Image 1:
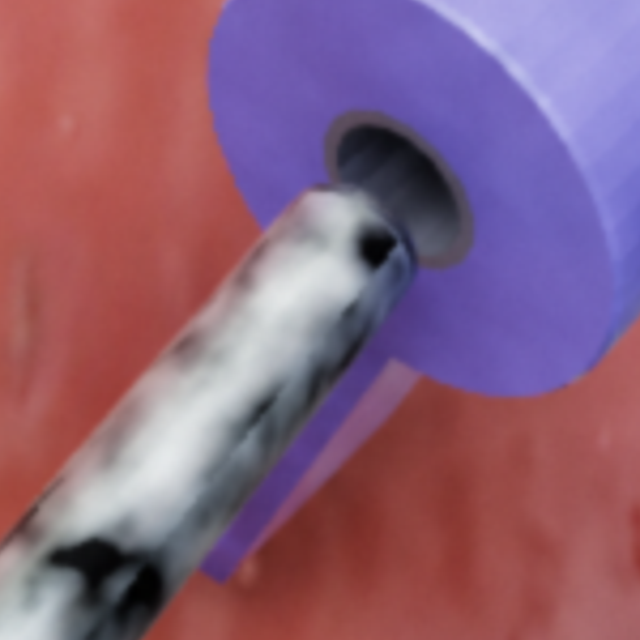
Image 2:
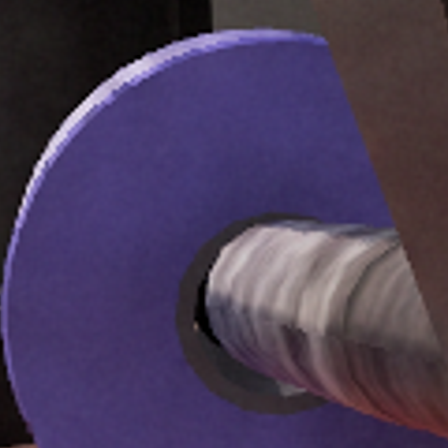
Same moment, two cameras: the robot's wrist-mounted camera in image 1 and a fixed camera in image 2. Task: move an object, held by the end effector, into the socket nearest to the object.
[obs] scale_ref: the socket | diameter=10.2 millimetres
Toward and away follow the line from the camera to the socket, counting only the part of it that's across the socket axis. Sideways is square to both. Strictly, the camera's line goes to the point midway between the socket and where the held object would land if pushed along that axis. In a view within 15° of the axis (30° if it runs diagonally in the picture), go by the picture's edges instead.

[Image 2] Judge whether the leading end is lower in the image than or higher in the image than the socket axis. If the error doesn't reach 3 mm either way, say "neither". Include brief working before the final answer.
Leading end at [278, 297], socket at [278, 314]
Gap along the axis ≈ 5.0 mm
Pushed straight in, it lands at [273, 288]
Its miss has a component of 26.0 px up in the image
Scale that way ≈ 16.05 px/mm
Offset = 26.0 / 16.05 = 1.6 mm
Answer: neither
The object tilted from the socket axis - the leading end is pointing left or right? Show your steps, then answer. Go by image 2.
Leading end at [278, 297]
30 mm back along its center line: [387, 320]
If it were straight, that would be at [319, 364]
The difference has a component of 67.3 px right
At about 20.51 px/mm, that's 67.3 / 20.51 = 3.3 mm
Its back end leans asin(3.3 / 30) = 6° that way, so its leading end points left
Answer: left
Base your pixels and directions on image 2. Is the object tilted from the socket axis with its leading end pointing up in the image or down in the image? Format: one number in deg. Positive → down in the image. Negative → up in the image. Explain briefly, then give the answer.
Leading end at [278, 297]
30 mm back along its center line: [387, 320]
If it were straight, that would be at [319, 364]
The difference has a component of 43.9 px up in the image
At about 20.11 px/mm, that's 43.9 / 20.11 = 2.2 mm
Its back end leans asin(2.2 / 30) = 4° that way, so its leading end points down in the image
Answer: 4
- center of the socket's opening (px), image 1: [397, 190]
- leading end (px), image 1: [364, 229]
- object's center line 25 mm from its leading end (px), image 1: [126, 522]
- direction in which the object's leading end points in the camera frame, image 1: [0.51, -0.59, 0.62]
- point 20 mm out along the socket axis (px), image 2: [303, 356]
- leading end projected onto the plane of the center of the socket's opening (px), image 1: [411, 186]
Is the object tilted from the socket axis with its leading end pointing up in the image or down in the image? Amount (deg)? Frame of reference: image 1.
up, 7 deg
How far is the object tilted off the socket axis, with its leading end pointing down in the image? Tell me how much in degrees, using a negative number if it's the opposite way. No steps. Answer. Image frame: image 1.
-7
